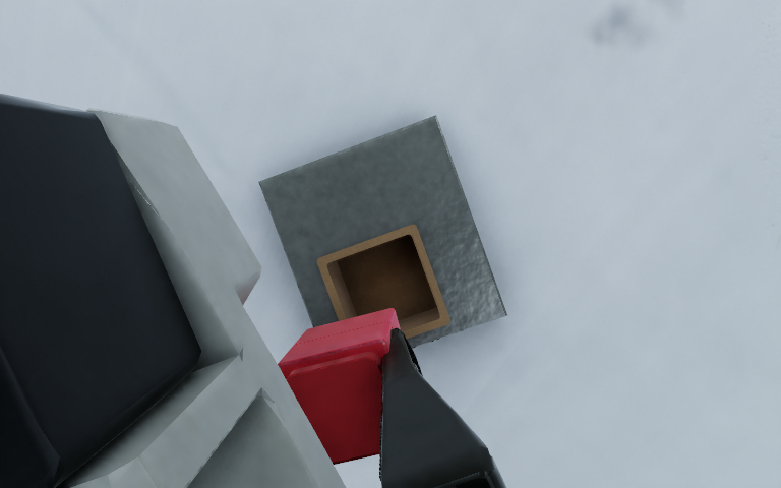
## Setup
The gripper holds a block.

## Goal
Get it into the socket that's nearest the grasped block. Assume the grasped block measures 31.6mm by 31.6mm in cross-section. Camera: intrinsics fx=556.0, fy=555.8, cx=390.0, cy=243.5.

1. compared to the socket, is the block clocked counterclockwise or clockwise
clockwise

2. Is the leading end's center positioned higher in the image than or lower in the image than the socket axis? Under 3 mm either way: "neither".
lower

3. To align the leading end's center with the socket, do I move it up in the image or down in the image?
up

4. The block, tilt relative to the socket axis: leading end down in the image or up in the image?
up

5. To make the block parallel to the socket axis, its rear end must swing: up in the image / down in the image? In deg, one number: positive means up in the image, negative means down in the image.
+2

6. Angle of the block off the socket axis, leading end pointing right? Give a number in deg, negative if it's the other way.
+1
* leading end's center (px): [361, 362]
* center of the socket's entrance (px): [383, 291]
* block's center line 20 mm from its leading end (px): [353, 384]
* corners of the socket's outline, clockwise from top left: [325, 263], [410, 233], [441, 318], [356, 347]
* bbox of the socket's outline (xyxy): [325, 233, 441, 347]
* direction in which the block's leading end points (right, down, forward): [0.08, -0.11, 0.99]

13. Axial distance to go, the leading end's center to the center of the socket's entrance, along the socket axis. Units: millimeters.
Can't tell exactly when looking along the axis: probably 17 to 40 mm. A side view would settle it.
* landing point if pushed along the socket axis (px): [369, 340]
